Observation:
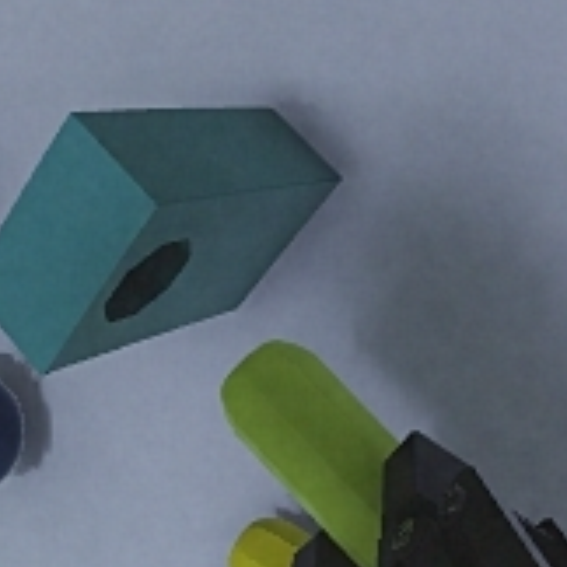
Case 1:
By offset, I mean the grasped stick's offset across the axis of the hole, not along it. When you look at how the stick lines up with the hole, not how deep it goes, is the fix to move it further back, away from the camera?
No
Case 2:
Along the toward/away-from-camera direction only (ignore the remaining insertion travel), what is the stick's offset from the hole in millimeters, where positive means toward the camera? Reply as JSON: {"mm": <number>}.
{"mm": -3.5}
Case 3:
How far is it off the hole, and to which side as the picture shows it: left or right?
2.8 mm to the right
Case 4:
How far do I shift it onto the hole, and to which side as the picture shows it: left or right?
2.8 mm to the left
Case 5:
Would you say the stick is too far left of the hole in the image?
No
